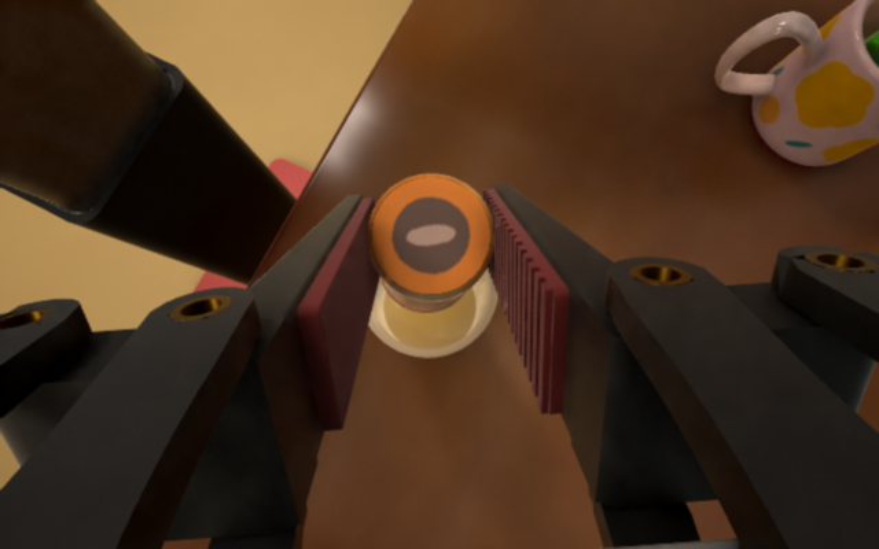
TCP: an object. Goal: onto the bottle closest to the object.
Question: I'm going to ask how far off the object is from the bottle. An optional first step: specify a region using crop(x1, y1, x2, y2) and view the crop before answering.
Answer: crop(350, 190, 550, 390)
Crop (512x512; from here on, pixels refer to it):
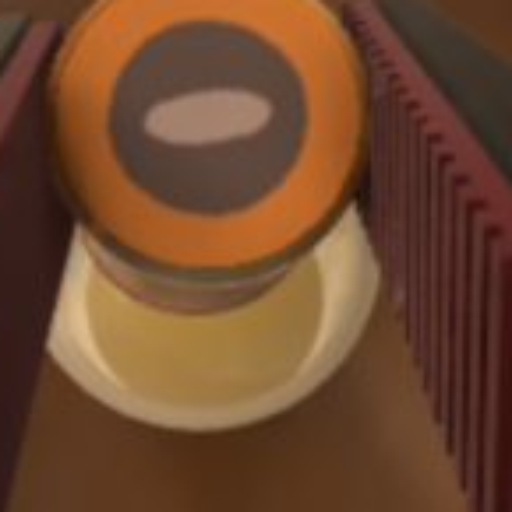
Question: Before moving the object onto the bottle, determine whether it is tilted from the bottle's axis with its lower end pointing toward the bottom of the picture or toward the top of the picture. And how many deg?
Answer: 5° up
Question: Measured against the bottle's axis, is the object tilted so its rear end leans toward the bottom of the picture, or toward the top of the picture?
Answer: down
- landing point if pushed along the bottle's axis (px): [211, 199]
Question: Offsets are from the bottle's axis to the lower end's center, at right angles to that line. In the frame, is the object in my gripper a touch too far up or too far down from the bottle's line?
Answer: down
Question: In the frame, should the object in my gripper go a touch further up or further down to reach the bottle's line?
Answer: up
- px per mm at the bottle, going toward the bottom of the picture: 7.0
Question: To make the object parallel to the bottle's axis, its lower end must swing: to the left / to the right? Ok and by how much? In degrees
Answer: 1° left
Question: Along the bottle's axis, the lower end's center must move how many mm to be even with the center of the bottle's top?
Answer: Hard to tell when looking along the axis: probably 24 to 40 mm. A side view would help.
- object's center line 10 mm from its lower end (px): [208, 123]
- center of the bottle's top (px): [195, 186]
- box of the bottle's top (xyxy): [75, 72, 314, 305]
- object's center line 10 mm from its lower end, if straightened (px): [210, 114]
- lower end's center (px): [210, 139]
